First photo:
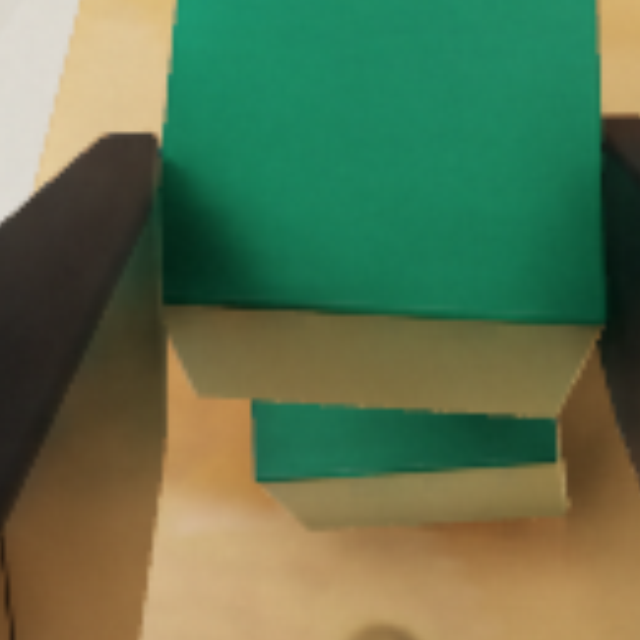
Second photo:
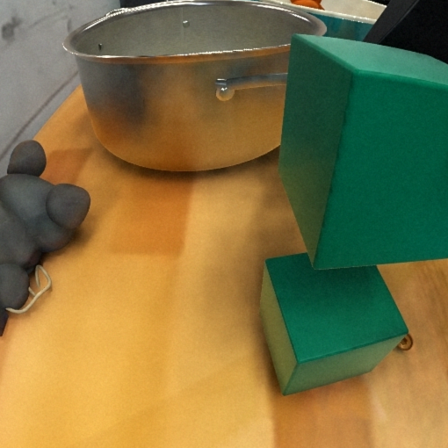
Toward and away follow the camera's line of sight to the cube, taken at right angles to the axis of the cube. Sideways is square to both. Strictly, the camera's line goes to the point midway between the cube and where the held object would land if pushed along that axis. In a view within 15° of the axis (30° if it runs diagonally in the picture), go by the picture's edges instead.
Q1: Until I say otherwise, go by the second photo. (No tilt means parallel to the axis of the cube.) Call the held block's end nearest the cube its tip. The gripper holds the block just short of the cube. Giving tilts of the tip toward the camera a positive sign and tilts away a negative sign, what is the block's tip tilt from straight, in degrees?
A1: +7°

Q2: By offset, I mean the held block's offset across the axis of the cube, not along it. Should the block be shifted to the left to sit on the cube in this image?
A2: No

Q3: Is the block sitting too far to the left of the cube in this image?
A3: Yes

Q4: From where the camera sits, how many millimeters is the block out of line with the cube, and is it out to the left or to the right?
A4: 1.3 mm, to the left

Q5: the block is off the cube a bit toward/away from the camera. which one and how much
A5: away, 1.9 mm

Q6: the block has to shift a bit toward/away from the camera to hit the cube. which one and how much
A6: toward, 1.9 mm

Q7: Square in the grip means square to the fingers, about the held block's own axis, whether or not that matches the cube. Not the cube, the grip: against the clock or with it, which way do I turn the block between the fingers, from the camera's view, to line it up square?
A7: against

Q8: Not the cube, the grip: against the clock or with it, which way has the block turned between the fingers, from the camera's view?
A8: with

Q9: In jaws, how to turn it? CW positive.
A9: -7°

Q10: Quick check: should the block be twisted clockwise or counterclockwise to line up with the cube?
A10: counterclockwise

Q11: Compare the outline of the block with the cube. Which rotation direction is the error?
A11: Clockwise

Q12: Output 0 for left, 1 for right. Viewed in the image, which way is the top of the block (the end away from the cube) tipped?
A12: 0

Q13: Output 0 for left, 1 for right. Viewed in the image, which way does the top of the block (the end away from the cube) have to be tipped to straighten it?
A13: 1

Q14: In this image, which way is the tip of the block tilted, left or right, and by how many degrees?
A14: Right, 4 degrees
